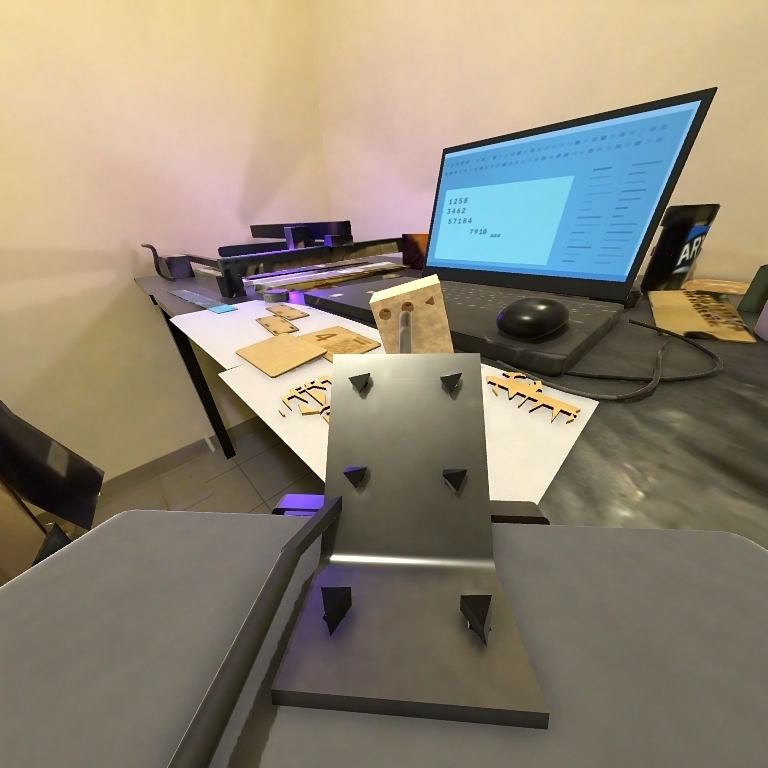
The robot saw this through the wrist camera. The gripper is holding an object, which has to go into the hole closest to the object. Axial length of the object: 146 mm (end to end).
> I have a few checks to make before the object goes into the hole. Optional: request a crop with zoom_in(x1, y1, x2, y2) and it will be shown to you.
zoom_in(350, 260, 450, 360)
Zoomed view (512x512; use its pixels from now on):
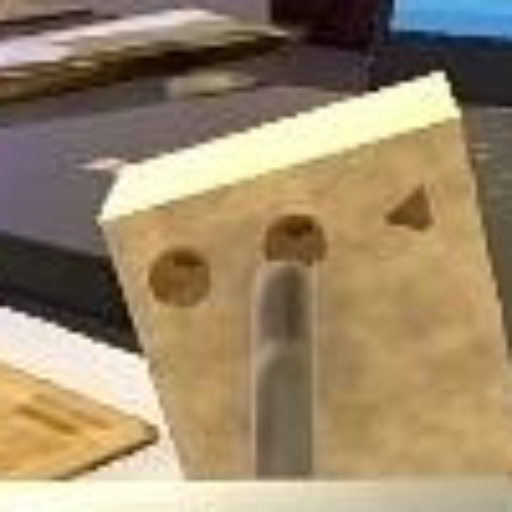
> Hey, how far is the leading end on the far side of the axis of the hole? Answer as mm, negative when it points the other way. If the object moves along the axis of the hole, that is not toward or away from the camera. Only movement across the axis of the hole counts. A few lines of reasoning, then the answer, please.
Leading end at (284, 280), hole at (294, 246)
Gap along the axis ≈ 12.7 mm
Pushed straight in, it lands at (285, 254)
Its miss has a component of 8.0 px to the far side
Scale that way ≈ 7.05 px/mm
Offset = 8.0 / 7.05 = 1.1 mm
Final answer: +1.1
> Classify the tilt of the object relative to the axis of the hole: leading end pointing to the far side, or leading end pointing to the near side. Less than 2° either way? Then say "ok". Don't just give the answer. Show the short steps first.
If it were straight, the object would be seen about 17° from end-on
It's seen about 46° from end-on
Its rear end leans 46 - 17 = 29° to the far side, so its leading end points to the near side
Final answer: Near side
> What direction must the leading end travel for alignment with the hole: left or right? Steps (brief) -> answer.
Leading end at (284, 280), hole at (294, 246)
Gap along the axis ≈ 12.7 mm
Pushed straight in, it lands at (285, 254)
Its miss has a component of 9.3 px left
Scale that way ≈ 7.09 px/mm
Offset = 9.3 / 7.09 = 1.3 mm
Final answer: Right
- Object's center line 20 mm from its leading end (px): (284, 396)
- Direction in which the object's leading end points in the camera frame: [0.04, -0.86, 0.51]
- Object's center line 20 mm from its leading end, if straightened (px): (282, 328)
